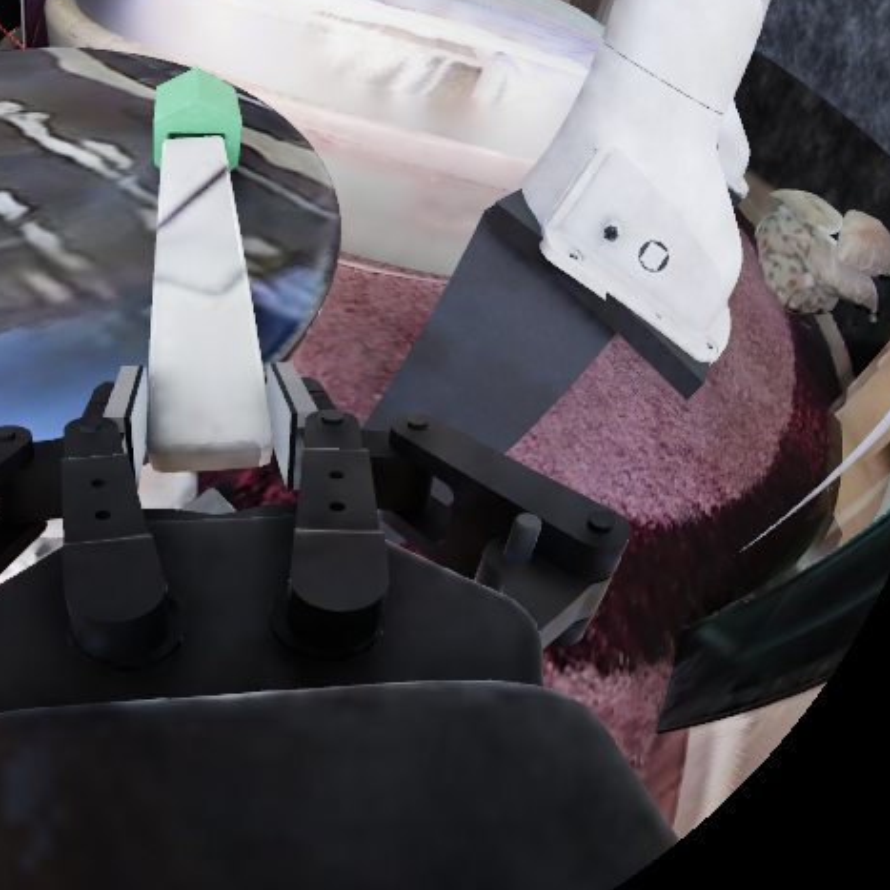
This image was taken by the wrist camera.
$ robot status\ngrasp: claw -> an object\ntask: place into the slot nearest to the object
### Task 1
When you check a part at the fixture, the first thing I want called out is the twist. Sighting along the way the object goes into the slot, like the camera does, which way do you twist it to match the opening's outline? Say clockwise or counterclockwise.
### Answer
clockwise
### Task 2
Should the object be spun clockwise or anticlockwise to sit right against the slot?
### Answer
clockwise
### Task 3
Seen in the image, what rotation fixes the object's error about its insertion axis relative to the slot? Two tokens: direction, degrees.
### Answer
clockwise 6
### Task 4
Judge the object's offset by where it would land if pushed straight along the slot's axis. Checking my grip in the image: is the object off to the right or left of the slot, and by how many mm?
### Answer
Left, 2.4 mm
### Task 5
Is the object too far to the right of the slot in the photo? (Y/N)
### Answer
N
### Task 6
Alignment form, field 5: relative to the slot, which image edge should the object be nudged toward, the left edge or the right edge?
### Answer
Right edge
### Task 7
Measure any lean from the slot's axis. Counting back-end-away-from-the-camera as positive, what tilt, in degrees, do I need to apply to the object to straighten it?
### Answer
6 degrees
